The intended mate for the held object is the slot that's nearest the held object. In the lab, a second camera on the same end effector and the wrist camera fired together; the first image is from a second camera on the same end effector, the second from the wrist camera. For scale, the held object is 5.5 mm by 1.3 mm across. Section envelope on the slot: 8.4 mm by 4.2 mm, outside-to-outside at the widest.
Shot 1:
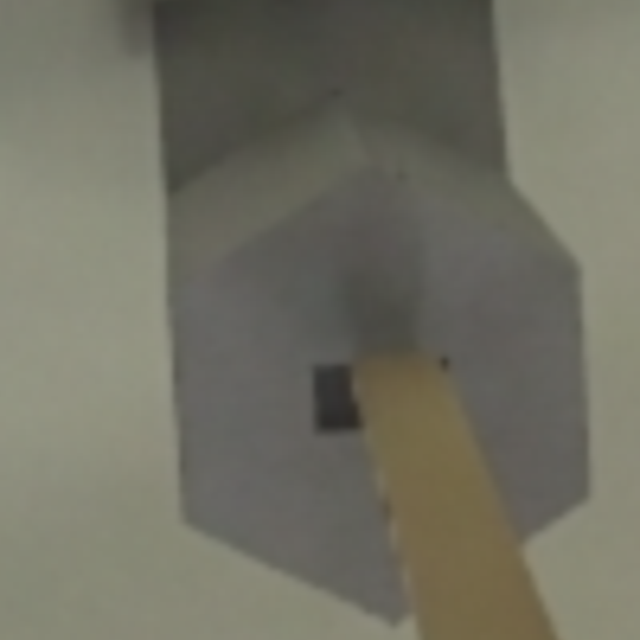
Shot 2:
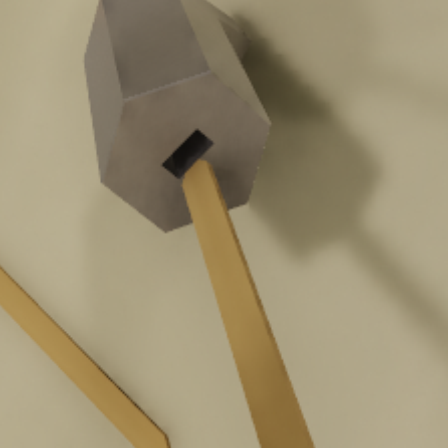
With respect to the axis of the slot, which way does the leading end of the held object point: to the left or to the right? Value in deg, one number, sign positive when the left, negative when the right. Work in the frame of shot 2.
0

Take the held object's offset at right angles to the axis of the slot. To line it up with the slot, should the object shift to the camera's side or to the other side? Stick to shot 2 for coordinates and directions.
the camera's side

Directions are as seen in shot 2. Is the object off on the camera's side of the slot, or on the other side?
the other side

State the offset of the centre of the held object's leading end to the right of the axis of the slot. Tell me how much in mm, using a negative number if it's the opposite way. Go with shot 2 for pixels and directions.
+0.3

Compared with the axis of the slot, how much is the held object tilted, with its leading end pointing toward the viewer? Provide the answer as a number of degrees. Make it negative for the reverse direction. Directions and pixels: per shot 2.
0
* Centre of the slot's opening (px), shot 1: (382, 395)
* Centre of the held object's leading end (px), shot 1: (394, 365)
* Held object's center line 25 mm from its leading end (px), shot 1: (416, 430)
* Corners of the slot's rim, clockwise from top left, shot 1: (312, 366), (447, 358), (451, 424), (316, 433)
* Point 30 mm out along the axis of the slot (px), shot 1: (410, 476)
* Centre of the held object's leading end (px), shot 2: (194, 168)
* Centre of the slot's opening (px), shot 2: (187, 154)
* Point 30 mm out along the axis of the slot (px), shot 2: (219, 254)
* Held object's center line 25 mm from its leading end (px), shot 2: (221, 251)
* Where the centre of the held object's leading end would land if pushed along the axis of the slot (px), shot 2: (193, 164)
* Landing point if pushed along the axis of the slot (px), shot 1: (392, 362)

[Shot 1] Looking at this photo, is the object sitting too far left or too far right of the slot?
It's sitting too far right.

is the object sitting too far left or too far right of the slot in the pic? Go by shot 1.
too far right

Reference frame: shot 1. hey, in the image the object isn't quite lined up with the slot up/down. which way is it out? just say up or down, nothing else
up

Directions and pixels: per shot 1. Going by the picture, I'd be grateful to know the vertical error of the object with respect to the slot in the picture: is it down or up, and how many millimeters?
Up, 2.1 mm
